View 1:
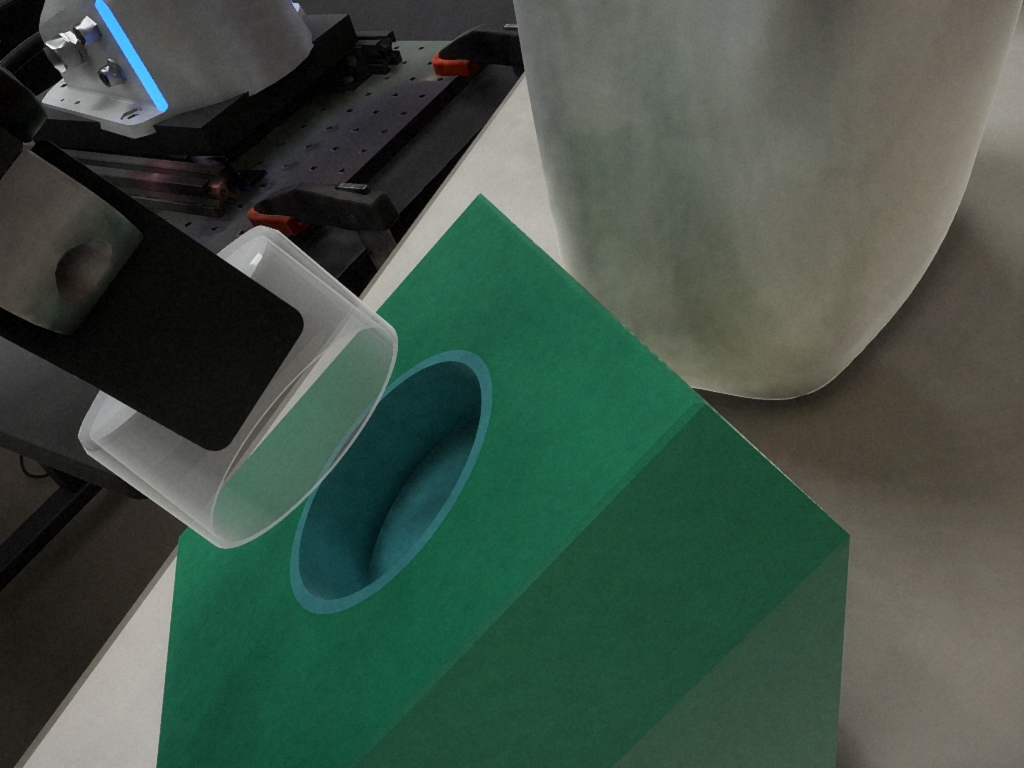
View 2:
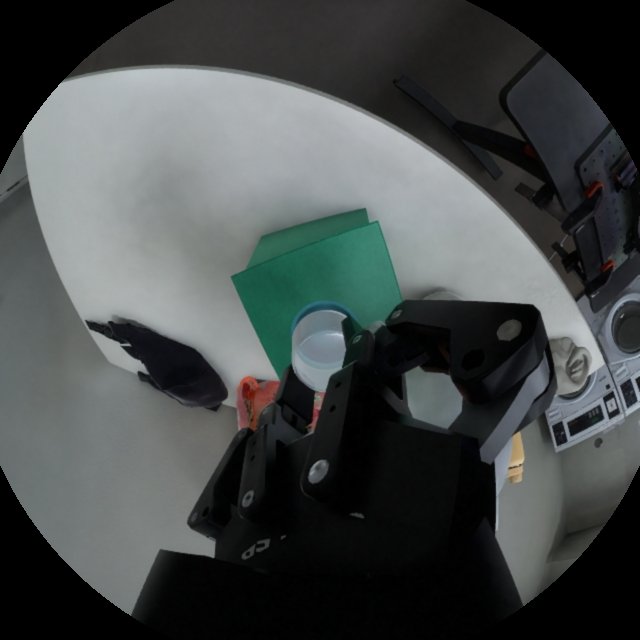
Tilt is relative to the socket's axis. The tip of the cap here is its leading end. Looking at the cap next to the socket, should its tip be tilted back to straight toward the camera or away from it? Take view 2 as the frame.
Its tip should be tilted back away from the camera.
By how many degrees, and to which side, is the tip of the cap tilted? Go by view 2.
3.9° to the left
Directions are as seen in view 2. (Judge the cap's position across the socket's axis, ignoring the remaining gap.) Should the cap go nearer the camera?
No
